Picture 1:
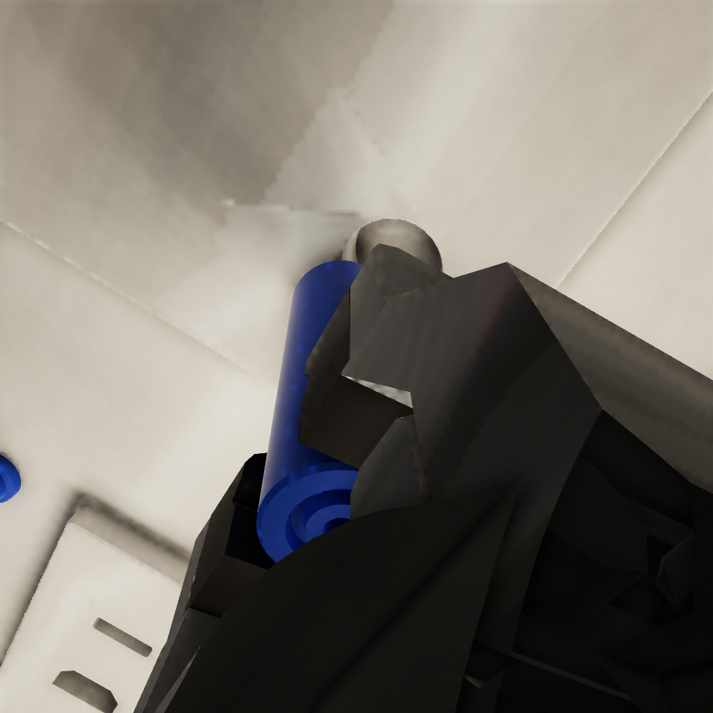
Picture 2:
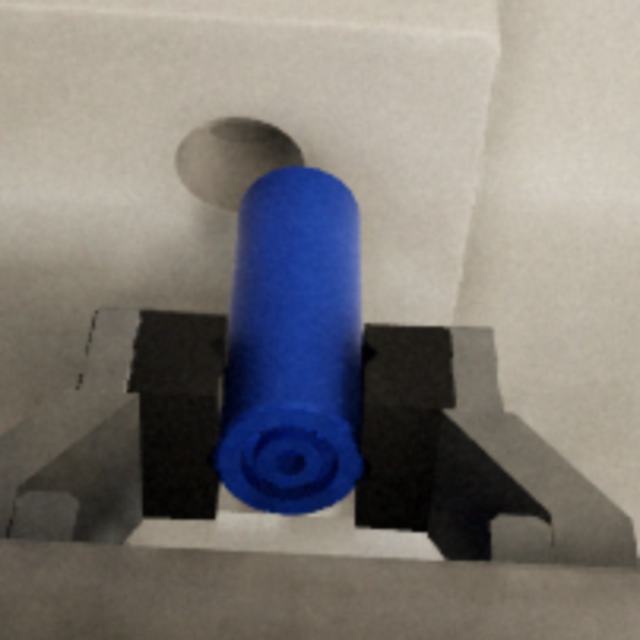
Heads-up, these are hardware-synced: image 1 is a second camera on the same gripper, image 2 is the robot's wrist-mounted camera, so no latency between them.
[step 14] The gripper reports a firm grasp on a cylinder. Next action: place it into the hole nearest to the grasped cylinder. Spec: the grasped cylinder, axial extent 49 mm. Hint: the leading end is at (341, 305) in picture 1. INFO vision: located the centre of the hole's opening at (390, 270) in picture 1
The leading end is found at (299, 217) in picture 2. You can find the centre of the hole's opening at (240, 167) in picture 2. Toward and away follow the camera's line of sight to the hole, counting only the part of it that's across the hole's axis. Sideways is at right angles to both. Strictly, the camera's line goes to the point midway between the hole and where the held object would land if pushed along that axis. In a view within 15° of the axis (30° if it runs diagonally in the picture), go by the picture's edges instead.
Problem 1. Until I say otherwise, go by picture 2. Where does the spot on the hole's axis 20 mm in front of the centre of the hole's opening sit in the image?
(231, 279)

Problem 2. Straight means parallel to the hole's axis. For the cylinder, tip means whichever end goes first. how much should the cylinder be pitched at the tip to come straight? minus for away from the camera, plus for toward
+13°

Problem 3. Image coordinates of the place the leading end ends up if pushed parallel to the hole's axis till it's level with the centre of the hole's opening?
(300, 191)

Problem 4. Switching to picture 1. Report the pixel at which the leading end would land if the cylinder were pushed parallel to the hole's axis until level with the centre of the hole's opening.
(346, 296)

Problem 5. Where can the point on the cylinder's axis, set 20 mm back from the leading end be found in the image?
(341, 369)

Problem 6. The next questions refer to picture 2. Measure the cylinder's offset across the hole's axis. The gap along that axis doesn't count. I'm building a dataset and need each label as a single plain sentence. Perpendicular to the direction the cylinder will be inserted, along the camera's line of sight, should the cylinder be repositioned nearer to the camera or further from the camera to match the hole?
It should be repositioned nearer to the camera.

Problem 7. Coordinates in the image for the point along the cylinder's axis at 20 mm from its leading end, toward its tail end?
(295, 305)

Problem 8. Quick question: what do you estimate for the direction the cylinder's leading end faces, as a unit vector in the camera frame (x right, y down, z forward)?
[-0.01, -0.62, 0.79]

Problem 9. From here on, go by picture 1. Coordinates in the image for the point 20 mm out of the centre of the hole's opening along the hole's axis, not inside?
(372, 309)

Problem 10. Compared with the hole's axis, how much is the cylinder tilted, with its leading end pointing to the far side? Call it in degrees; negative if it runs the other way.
-1

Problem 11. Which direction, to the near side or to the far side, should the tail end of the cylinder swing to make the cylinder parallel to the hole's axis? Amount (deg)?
1 deg to the near side

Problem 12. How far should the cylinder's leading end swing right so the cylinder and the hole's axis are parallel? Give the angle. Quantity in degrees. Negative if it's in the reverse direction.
13

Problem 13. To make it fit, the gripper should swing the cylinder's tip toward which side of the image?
Right
